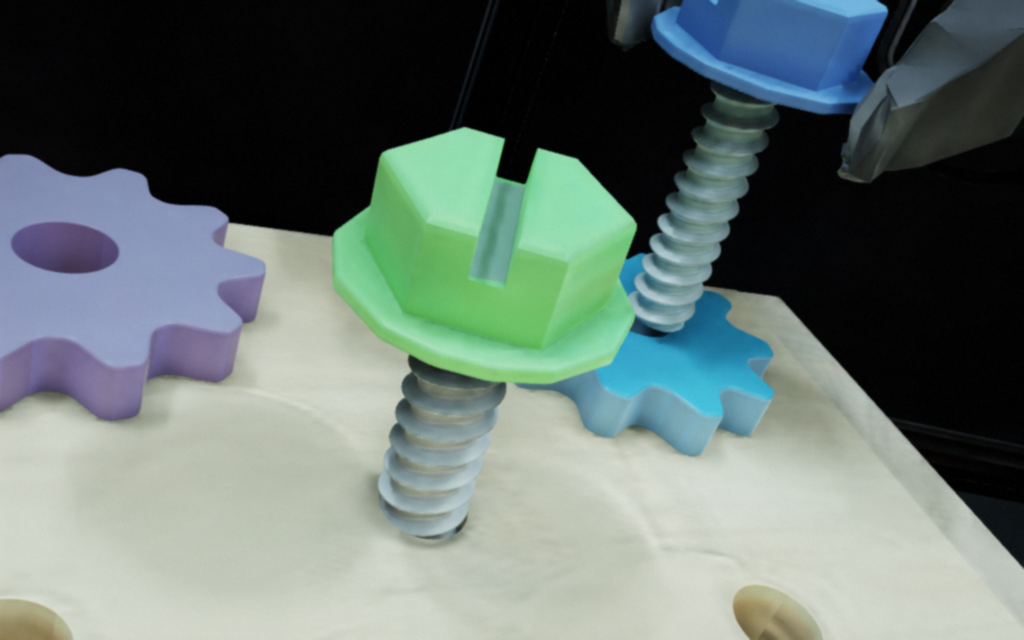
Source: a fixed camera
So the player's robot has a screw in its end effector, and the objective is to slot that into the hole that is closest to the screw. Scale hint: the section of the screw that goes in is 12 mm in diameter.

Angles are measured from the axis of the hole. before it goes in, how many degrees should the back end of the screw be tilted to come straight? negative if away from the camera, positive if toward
-4°
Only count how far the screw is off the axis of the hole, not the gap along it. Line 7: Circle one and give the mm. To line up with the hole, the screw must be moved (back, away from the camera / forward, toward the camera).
Back, away from the camera, 1 mm
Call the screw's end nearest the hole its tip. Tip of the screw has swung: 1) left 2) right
2
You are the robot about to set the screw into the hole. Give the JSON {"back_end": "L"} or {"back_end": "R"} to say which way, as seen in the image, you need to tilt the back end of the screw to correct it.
{"back_end": "R"}
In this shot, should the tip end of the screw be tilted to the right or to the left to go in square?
It should be tilted to the left.
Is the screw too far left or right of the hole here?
right
